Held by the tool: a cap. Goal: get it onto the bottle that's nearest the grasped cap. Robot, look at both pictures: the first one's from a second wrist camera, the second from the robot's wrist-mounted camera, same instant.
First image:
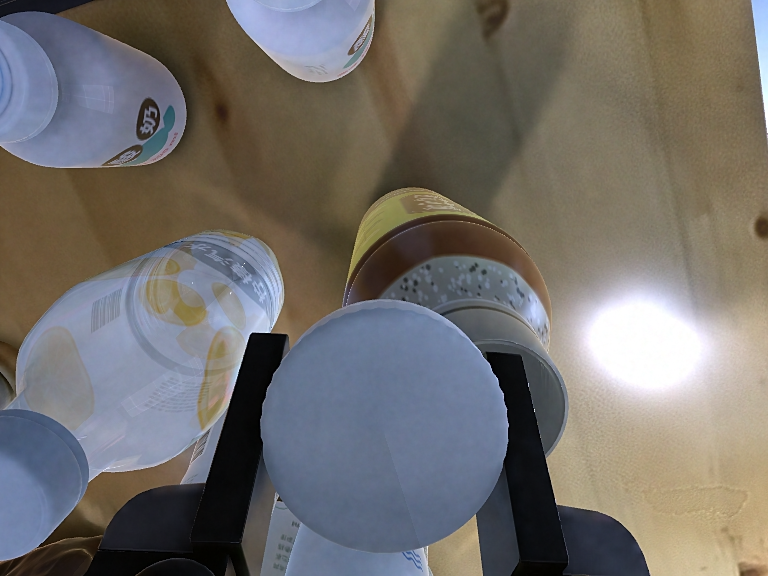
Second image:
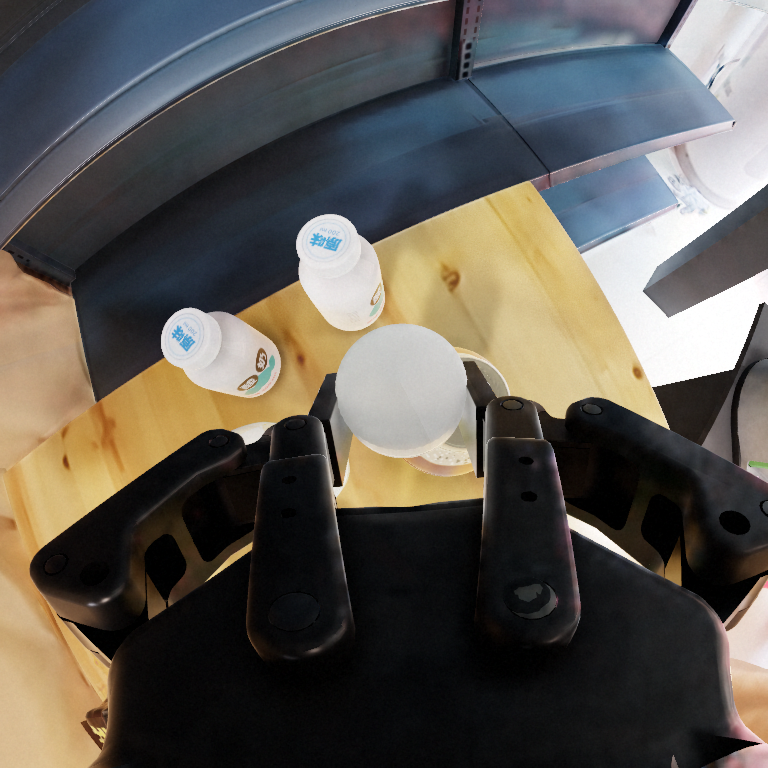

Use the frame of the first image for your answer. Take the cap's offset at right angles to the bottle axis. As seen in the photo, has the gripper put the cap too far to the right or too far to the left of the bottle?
It has put it too far to the left.
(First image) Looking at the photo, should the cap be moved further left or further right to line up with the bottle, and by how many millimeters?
Further right, 18 mm
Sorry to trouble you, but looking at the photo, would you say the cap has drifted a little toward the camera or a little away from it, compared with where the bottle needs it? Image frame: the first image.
toward
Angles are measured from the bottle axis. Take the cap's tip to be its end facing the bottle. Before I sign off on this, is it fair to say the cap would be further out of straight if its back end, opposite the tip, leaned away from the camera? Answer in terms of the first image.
No
